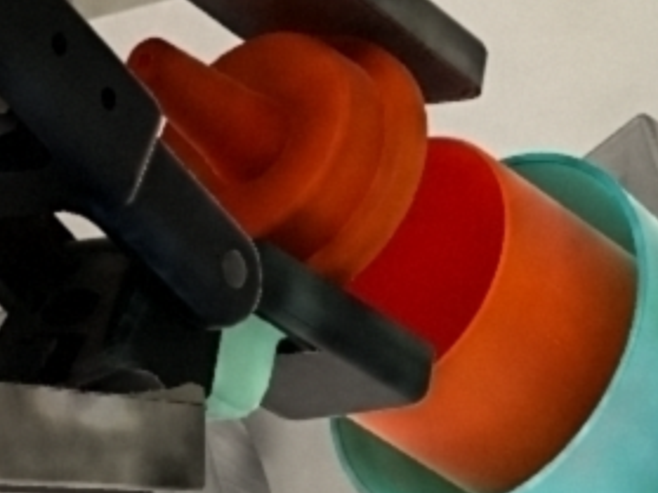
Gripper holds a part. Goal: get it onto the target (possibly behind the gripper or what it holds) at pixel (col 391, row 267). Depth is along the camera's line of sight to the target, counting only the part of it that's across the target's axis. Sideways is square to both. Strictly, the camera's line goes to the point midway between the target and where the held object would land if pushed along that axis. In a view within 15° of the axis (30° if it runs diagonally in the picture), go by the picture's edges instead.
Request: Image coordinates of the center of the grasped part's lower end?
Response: (302, 180)
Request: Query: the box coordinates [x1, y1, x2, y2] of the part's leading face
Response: [178, 44, 429, 318]
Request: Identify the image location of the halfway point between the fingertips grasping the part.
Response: (389, 237)
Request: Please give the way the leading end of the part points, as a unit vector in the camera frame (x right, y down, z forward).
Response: [0.53, 0.44, 0.72]
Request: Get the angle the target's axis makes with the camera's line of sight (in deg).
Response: 49
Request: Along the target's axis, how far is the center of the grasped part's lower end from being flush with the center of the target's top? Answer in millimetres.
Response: 18 mm
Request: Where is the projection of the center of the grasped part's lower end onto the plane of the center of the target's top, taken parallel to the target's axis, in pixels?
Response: (399, 243)
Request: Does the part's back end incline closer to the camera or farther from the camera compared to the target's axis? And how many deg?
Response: 3° closer
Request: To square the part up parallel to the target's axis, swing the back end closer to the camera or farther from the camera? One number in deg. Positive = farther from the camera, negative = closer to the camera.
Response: +3
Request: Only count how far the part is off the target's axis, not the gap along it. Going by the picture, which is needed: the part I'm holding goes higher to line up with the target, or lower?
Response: lower
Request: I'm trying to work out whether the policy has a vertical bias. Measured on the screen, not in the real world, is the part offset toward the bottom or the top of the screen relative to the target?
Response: Top
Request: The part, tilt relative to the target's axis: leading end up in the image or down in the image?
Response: Down
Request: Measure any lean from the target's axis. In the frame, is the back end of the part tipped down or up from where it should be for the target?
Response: up
